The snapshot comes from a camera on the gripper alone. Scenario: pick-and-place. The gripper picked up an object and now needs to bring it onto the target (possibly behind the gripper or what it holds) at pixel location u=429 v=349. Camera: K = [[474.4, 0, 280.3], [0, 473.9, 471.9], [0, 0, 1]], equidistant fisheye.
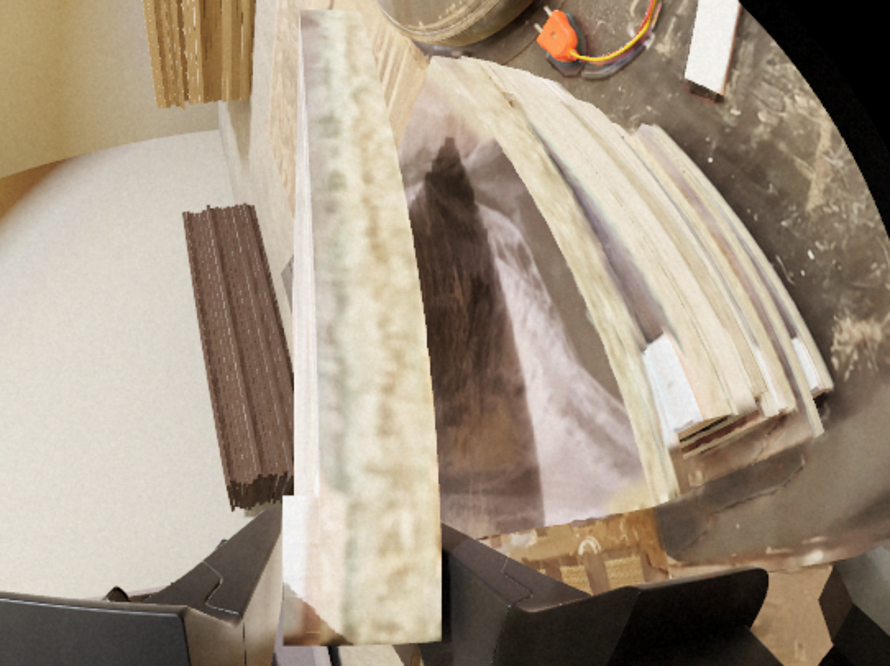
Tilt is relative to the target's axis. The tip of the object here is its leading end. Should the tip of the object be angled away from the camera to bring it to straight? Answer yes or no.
yes
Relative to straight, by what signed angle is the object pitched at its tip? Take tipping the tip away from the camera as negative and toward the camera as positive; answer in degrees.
+9°
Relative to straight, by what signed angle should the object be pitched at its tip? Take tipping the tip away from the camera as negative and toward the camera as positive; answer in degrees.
-9°
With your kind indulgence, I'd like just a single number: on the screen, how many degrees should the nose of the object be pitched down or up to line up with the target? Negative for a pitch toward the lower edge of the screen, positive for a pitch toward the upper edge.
+9°
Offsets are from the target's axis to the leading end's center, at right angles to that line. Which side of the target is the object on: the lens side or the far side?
the lens side
